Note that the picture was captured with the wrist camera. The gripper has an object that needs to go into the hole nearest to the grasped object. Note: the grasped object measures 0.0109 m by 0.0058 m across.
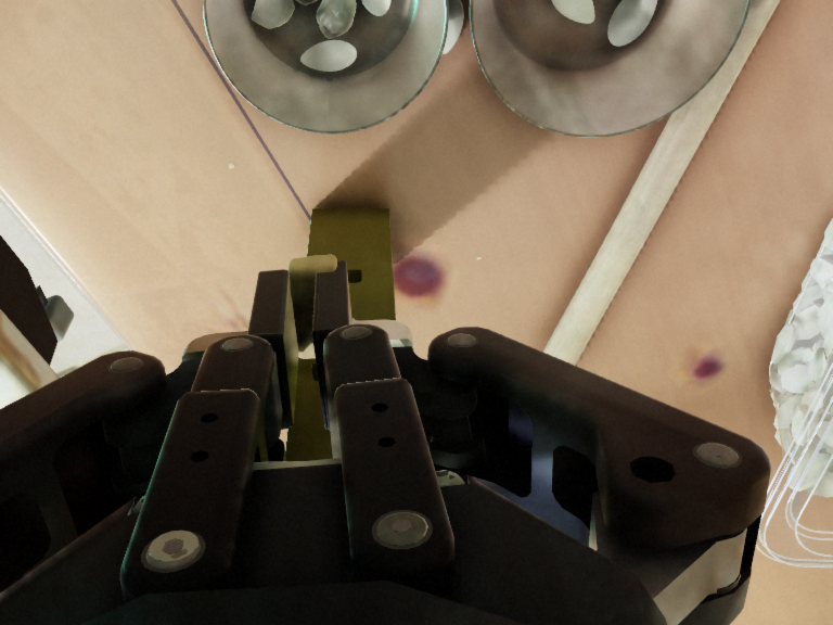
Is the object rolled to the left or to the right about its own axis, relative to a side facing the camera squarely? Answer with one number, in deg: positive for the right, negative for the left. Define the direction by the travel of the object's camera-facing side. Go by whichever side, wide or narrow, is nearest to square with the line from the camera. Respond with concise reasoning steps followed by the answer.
Across its leading end, its midline runs from [297, 355] to [339, 356]
Square to the camera, that would run from [297, 357] to [339, 354]
So it's rolled about 10° to the left
Answer: -10

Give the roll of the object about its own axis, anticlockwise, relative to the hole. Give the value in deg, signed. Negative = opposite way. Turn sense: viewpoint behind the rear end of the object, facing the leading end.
-5

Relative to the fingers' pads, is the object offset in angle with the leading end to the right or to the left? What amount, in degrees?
Left, 1°

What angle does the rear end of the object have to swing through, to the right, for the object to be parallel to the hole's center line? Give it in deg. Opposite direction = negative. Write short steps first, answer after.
Leading end at [318, 355]
20 mm back along its center line: [313, 286]
If it were straight, that would be at [314, 285]
The difference has a component of 1.3 px to the left
At about 4.48 px/mm, that's 1.3 / 4.48 = 0.3 mm
Its rear end leans asin(0.3 / 20) = 1° that way, so its leading end points to the right
Answer: 1

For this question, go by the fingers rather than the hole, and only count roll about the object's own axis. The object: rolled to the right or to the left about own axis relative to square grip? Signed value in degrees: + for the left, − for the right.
8

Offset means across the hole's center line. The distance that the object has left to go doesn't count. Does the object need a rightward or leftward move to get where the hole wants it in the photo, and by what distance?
Rightward, 4.1 mm

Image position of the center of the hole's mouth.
[336, 372]

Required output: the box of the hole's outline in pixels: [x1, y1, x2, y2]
[311, 363, 361, 381]

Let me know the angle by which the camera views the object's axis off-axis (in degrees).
51°

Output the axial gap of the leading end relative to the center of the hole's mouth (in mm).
5.3 mm

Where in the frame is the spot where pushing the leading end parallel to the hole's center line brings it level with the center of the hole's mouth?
[319, 373]
